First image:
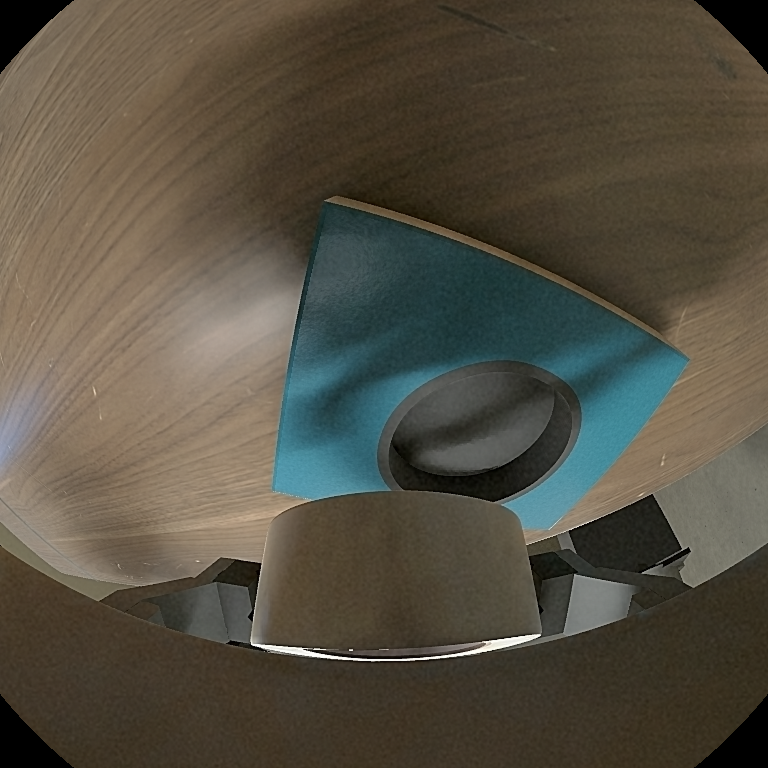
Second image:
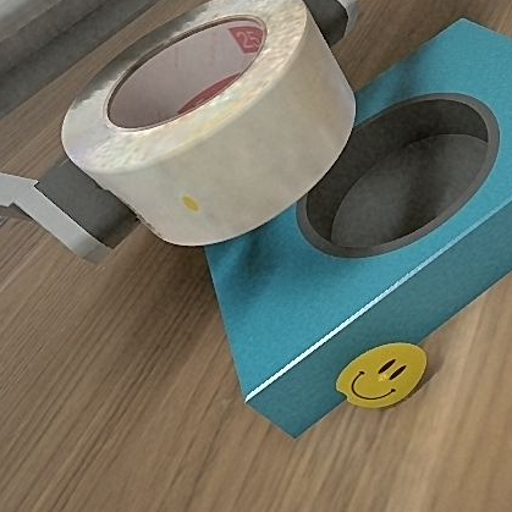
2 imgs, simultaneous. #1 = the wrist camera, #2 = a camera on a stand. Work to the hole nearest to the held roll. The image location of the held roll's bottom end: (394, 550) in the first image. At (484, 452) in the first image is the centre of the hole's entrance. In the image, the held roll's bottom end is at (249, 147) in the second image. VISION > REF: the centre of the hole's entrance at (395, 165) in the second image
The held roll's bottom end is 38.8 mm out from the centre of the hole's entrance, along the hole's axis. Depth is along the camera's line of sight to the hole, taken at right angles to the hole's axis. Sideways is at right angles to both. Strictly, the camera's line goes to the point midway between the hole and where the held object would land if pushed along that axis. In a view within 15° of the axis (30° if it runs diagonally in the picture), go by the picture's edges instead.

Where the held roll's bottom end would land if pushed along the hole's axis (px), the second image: (321, 234)
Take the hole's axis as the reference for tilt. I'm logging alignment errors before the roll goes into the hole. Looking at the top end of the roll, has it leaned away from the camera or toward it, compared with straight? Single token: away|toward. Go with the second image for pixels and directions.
toward
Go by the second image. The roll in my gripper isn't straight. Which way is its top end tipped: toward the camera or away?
Toward the camera.
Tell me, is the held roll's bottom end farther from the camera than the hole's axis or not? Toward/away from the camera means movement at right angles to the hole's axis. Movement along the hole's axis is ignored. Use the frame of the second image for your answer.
No
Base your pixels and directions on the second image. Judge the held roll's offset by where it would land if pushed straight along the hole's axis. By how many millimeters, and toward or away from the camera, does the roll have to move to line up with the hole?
7.4 mm away from the camera.
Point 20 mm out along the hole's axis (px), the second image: (367, 121)
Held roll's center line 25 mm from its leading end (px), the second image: (195, 77)
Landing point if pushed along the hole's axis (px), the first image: (391, 449)
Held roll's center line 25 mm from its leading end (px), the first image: (396, 641)
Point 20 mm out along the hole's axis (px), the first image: (497, 497)
